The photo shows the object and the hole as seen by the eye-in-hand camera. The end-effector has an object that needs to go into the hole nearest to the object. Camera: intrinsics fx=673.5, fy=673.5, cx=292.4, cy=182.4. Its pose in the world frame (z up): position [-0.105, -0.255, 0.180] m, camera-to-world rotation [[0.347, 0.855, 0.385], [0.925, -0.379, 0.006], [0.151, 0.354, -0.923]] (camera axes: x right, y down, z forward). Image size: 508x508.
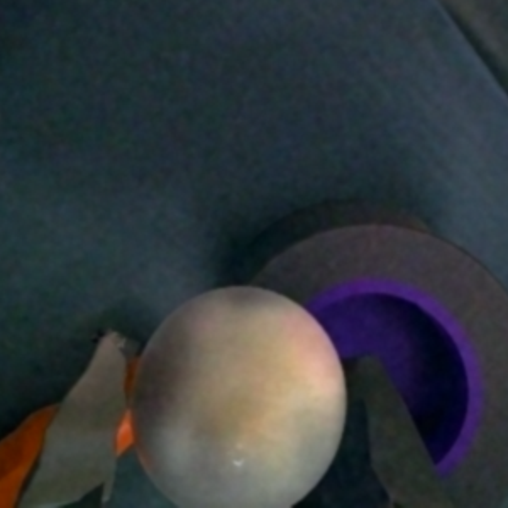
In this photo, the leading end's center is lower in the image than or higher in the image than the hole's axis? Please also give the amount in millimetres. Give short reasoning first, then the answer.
Leading end at [240, 392], hole at [374, 388]
Gap along the axis ≈ 19.6 mm
Pushed straight in, it lands at [251, 373]
Its miss has a component of 14.5 px up in the image
Scale that way ≈ 4.8 px/mm
Offset = 14.5 / 4.8 = 3.0 mm
So: 3.0 mm higher
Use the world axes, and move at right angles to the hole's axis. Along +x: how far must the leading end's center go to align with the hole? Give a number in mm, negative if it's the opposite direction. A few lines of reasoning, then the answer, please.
Move right ≈ 26.3 mm, along [0.33, 0.93, 0.18]
Move down in the image ≈ 3.0 mm, along [0.81, -0.38, 0.44]
x: 26.3 × 0.33 + 3.0 × 0.81 = 11.1 mm
So: 11.1
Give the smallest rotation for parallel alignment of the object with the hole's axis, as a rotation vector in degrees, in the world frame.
[3, -3, 1]
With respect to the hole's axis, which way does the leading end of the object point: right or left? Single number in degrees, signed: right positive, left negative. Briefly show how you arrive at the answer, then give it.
Leading end at [240, 392]
30 mm back along its center line: [231, 442]
If it were straight, that would be at [217, 437]
The difference has a component of 13.7 px right
At about 7.06 px/mm, that's 13.7 / 7.06 = 1.9 mm
Its rear end leans asin(1.9 / 30) = 4° that way, so its leading end points left
So: -4
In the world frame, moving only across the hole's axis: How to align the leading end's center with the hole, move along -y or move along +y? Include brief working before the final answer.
Move right ≈ 26.3 mm, along [0.33, 0.93, 0.18]
Move down in the image ≈ 3.0 mm, along [0.81, -0.38, 0.44]
y: 26.3 × 0.93 + 3.0 × -0.38 = 23.3 mm
So: +y
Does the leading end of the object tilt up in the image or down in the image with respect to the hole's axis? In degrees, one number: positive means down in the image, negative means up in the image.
-1
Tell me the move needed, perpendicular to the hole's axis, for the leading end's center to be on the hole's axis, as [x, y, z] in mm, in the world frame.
[11.2, 23.2, 6.1]
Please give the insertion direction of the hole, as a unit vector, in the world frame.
[0.48, 0.00, -0.88]
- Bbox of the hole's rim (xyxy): [281, 293, 468, 486]
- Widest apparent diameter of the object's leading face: 216 px
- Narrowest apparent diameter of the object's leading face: 208 px
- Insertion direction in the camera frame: [0.03, 0.10, 0.99]
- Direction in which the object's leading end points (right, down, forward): [-0.03, 0.08, 1.00]
